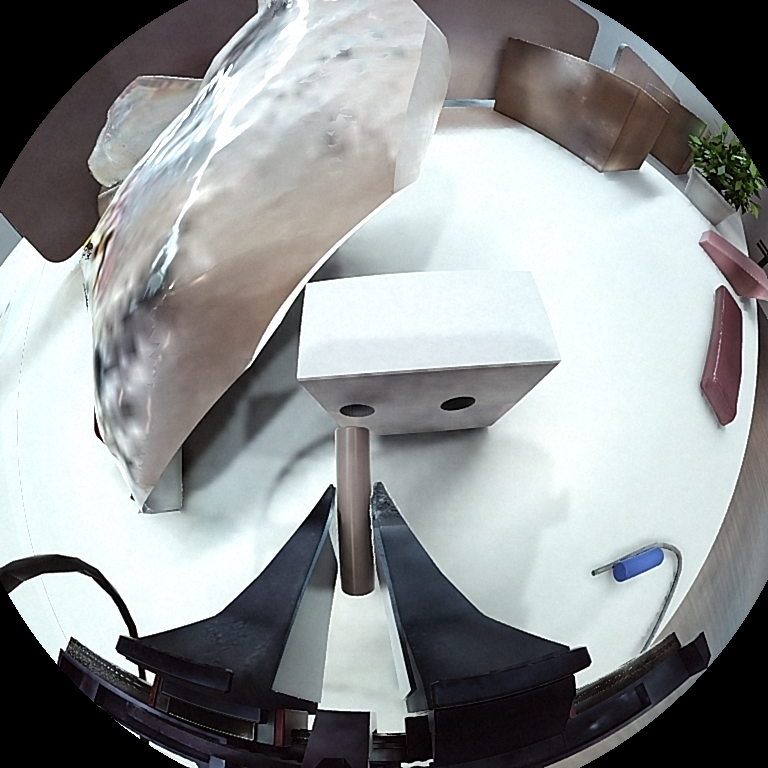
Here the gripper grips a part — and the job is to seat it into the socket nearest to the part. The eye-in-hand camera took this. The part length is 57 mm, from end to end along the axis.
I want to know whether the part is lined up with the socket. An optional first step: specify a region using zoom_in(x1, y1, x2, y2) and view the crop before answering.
zoom_in(220, 320, 550, 650)
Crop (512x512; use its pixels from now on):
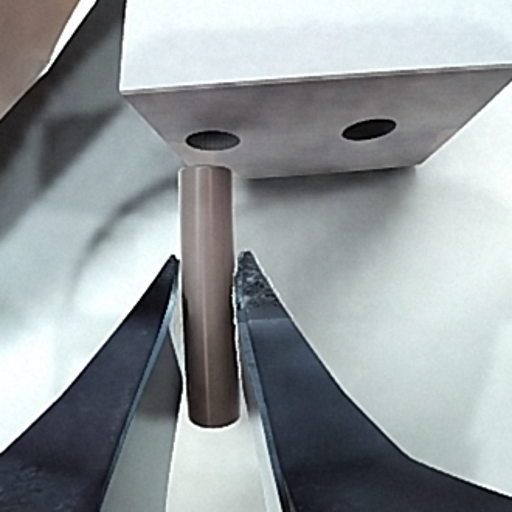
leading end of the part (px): (205, 169)
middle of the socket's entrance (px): (212, 141)
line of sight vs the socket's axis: 74°
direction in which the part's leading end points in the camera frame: [-0.04, -0.96, 0.29]
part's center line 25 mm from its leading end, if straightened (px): (208, 281)
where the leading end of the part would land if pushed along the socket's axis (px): (205, 128)

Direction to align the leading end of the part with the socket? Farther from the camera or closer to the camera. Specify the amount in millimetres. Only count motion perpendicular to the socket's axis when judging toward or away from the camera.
11 mm farther

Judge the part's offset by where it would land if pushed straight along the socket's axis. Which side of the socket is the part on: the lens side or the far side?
the lens side

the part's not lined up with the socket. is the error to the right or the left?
to the left

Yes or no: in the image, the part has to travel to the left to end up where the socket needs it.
No
